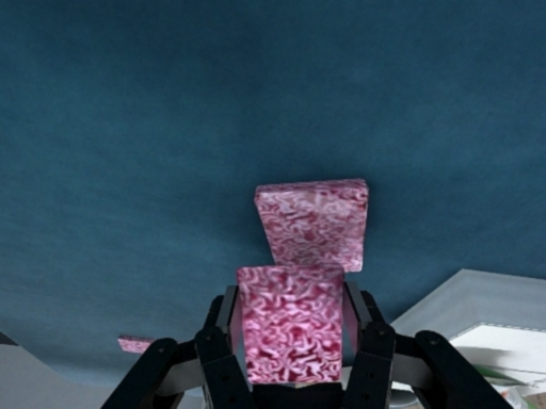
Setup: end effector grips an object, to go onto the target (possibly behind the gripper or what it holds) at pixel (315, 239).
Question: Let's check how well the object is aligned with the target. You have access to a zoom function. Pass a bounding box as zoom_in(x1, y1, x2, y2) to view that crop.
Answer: zoom_in(180, 79, 510, 409)
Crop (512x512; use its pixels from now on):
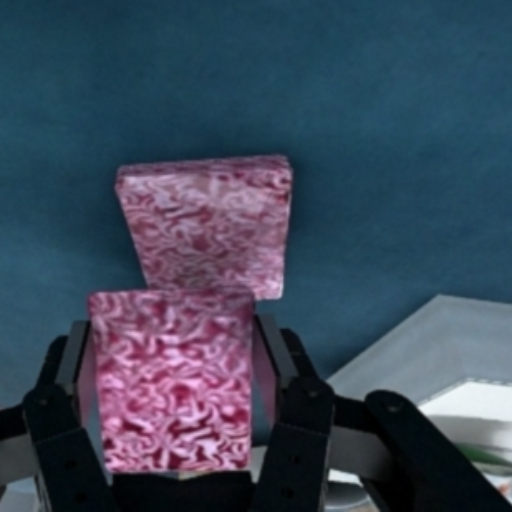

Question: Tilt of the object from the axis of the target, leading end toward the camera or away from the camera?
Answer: Away

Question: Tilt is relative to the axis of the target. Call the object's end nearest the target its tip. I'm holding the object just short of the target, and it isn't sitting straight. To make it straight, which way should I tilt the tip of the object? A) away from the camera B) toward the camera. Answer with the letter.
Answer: B

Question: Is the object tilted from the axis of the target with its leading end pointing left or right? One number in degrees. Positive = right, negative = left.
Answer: -4

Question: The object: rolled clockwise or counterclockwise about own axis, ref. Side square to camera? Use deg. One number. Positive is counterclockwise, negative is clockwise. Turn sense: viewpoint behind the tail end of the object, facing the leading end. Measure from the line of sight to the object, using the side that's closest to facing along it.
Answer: 0

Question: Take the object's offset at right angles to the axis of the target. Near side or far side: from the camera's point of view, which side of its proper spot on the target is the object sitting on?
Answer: Far side

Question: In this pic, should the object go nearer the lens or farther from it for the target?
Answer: Nearer

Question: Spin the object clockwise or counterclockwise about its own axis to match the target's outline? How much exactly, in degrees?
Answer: Counterclockwise, 4°
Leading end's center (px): (175, 384)
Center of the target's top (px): (210, 248)
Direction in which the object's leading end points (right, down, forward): [0.01, -0.39, 0.92]
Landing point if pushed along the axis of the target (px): (178, 284)
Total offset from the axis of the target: 31.6 mm
